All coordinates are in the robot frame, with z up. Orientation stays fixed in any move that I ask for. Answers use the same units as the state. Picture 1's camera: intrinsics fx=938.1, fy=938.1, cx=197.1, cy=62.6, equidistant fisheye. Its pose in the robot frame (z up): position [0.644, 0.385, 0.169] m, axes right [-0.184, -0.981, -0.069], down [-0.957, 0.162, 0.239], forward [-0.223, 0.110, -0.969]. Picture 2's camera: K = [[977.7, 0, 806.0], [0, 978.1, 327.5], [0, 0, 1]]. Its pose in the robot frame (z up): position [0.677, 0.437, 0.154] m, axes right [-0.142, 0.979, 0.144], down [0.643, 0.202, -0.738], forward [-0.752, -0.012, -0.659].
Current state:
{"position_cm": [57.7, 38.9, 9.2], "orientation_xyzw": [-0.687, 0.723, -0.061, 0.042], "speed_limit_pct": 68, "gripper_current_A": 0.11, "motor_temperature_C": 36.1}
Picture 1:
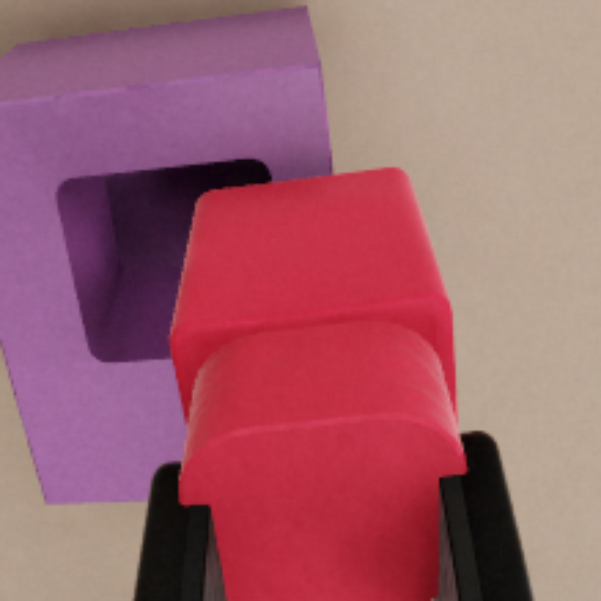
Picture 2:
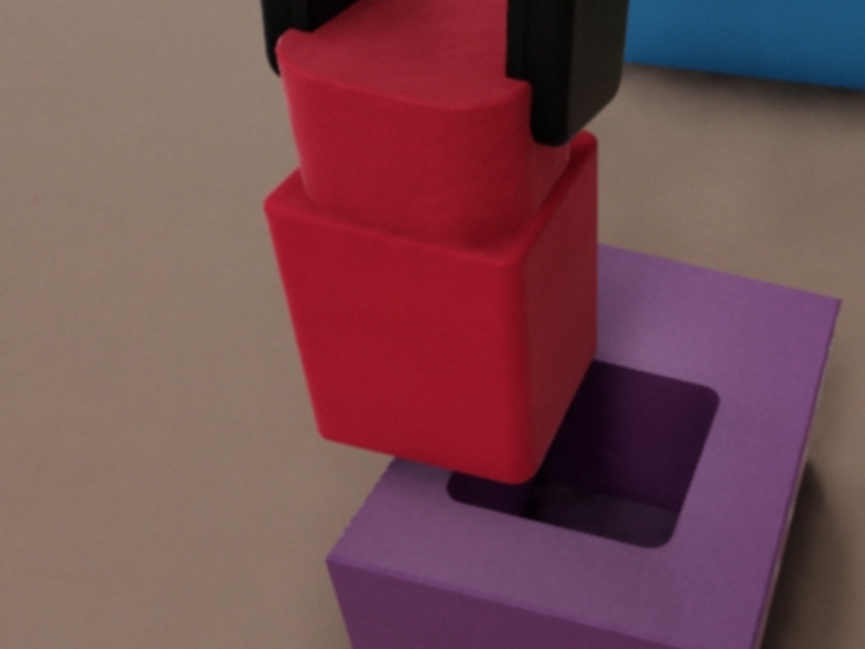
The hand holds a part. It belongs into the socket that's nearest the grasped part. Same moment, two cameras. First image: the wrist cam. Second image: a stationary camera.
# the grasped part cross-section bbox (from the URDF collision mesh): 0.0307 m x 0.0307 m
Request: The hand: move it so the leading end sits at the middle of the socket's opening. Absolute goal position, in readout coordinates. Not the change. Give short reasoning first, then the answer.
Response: Now at [57.7, 38.9, 9.2]
Move by [0.4, 2.0, -0.2]
x: 57.7 + 0.4 = 58.1
y: 38.9 + 2.0 = 40.9
z: 9.2 - 0.2 = 9.0
Answer: [58.1, 40.9, 9.0]
